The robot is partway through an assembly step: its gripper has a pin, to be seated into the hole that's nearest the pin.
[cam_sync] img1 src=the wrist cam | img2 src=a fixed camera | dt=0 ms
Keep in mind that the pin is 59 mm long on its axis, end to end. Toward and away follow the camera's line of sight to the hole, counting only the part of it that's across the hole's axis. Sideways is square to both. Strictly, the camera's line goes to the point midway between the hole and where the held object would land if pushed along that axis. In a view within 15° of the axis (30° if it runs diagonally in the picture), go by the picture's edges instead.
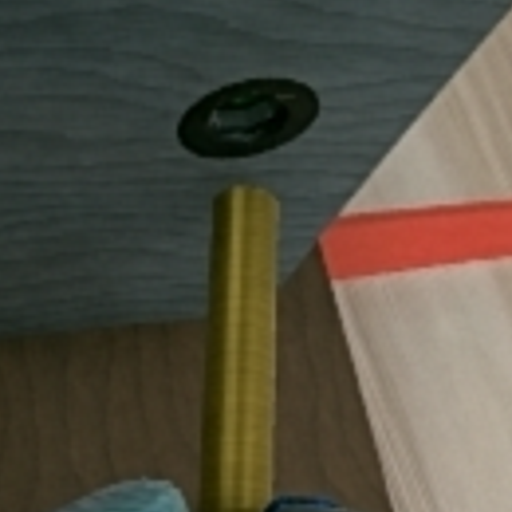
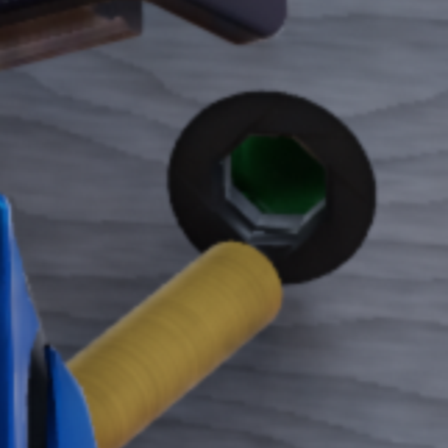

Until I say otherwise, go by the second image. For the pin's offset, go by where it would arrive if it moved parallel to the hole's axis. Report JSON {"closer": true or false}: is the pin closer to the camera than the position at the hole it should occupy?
{"closer": false}
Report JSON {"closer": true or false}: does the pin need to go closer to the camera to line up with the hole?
{"closer": true}
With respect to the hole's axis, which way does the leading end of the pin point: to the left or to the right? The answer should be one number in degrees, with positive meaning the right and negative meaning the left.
14
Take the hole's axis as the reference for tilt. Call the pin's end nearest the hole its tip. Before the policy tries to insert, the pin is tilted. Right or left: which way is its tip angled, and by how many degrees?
Right, 14 degrees
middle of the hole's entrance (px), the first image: (248, 119)
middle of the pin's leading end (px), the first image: (245, 201)
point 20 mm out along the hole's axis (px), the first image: (283, 258)
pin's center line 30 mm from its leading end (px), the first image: (237, 421)
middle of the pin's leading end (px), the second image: (242, 283)
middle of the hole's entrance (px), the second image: (273, 187)
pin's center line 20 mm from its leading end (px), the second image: (129, 375)
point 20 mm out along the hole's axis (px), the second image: (222, 287)
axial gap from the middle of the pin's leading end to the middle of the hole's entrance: 9.3 mm
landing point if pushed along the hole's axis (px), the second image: (265, 237)
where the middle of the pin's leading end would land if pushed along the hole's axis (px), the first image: (230, 139)
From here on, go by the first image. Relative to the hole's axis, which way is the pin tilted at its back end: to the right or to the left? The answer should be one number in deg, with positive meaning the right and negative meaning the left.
-12
